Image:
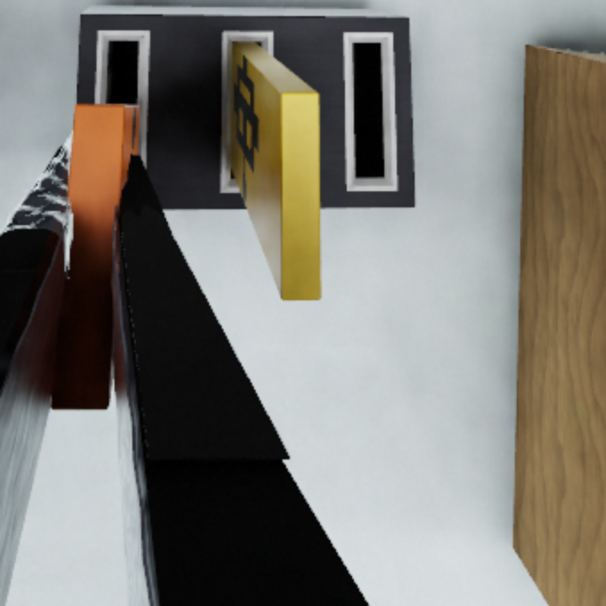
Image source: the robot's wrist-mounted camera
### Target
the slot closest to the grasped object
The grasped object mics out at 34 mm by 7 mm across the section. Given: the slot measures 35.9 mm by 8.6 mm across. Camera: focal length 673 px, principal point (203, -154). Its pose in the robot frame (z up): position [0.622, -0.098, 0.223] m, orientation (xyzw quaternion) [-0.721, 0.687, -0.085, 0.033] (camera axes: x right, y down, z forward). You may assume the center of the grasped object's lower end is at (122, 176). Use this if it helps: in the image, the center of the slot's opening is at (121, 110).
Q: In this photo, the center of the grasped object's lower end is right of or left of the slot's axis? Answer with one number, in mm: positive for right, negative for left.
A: +1.0
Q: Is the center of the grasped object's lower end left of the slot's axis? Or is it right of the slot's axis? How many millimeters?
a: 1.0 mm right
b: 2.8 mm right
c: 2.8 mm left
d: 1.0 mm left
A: a
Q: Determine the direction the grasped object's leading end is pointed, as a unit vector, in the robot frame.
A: [-0.20, -0.02, -0.98]
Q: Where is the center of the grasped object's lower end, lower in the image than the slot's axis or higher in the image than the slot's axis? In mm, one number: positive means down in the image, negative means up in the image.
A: +14.8
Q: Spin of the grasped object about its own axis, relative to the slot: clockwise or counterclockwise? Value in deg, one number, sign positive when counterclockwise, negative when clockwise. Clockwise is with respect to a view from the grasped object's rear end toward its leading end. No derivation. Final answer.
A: -0.7
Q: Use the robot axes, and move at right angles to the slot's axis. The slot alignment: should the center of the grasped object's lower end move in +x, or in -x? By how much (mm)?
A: +x, 14.7 mm
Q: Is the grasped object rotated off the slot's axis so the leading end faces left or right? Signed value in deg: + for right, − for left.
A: +0.5
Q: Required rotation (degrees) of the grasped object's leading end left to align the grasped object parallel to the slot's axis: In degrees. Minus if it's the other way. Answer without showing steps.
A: +0.5
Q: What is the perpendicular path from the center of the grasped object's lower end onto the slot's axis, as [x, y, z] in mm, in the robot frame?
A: [14.7, 1.6, 0.0]
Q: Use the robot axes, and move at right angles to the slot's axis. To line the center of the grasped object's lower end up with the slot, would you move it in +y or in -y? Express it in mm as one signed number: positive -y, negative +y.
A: -1.6
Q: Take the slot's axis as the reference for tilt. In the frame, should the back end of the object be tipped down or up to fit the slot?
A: down
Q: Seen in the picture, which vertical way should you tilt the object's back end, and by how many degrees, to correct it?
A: Down, 11.6°
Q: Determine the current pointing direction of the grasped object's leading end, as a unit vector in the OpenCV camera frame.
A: [-0.07, 0.36, 0.93]
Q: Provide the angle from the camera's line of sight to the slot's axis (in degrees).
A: 12.1°
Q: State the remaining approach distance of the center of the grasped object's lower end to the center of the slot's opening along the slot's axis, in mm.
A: Unclear from nearly end-on: probably 1 to 21 mm. A side view would help.
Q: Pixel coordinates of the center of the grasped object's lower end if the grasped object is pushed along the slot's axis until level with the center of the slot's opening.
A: (123, 169)
